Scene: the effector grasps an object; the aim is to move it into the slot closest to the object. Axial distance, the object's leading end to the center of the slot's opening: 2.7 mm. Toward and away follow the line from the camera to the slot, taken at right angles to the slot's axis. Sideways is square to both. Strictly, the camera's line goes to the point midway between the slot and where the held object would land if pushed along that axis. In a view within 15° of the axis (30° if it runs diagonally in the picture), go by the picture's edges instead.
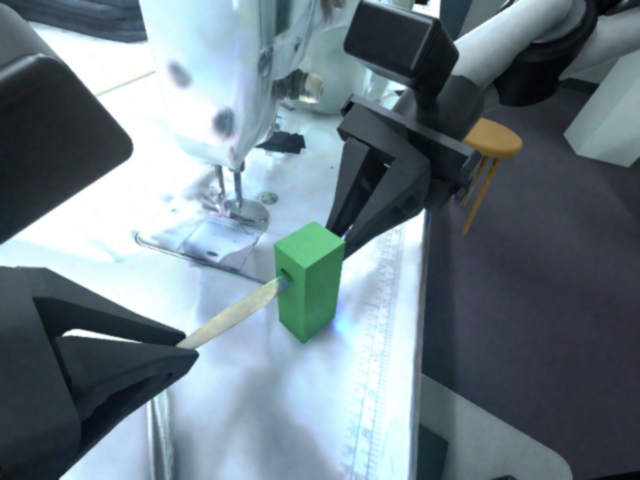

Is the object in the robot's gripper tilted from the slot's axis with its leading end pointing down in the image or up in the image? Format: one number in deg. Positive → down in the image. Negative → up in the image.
0

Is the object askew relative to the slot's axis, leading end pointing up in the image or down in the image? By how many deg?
0°

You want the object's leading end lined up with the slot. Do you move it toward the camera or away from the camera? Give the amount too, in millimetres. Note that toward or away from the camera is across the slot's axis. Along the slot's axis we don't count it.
2.6 mm toward
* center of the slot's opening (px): (287, 275)
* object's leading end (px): (284, 281)
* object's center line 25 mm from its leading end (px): (253, 302)
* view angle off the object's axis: 66°
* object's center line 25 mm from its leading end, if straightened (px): (253, 302)
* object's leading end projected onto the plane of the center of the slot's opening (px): (287, 278)
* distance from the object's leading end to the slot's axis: 3.3 mm
